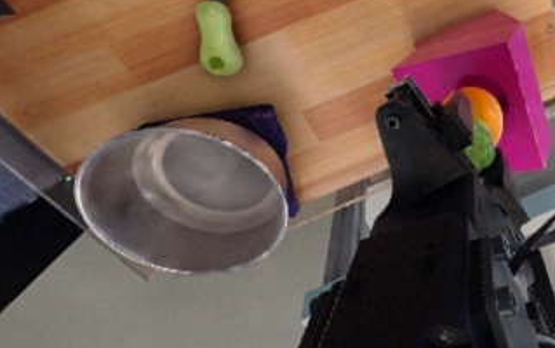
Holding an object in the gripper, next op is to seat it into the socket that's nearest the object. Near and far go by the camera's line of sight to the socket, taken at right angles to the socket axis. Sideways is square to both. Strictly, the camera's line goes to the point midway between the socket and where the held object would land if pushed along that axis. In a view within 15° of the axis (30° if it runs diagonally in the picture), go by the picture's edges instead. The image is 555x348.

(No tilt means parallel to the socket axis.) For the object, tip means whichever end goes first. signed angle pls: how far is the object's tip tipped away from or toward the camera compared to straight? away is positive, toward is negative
+11.6°
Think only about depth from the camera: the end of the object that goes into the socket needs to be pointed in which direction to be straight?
Toward the camera
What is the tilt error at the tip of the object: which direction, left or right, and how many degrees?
Left, 10.6°
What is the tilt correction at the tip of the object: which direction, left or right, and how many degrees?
Right, 10.6°
